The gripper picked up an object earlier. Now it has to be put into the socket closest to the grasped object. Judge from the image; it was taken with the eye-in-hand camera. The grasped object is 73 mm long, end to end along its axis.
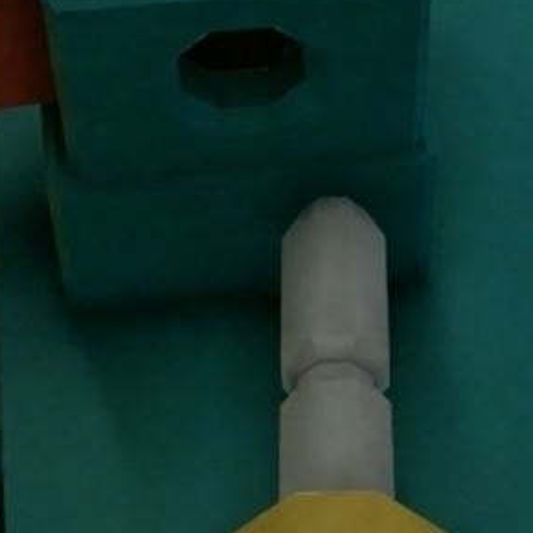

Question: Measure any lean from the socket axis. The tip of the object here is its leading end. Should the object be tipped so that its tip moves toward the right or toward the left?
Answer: Its tip should move toward the left.

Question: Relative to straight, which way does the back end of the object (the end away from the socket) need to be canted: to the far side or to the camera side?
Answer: Far side

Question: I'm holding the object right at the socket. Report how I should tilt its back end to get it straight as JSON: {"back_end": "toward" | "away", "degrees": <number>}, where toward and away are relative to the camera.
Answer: {"back_end": "away", "degrees": 13}

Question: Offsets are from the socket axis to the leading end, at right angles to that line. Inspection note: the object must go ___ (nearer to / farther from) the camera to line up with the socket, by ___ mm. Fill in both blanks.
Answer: Nearer to, 14.0 mm

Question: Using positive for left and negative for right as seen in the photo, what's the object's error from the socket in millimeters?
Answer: -5.6 mm

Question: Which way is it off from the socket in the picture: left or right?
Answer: Right

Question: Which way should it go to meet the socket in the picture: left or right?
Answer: Left
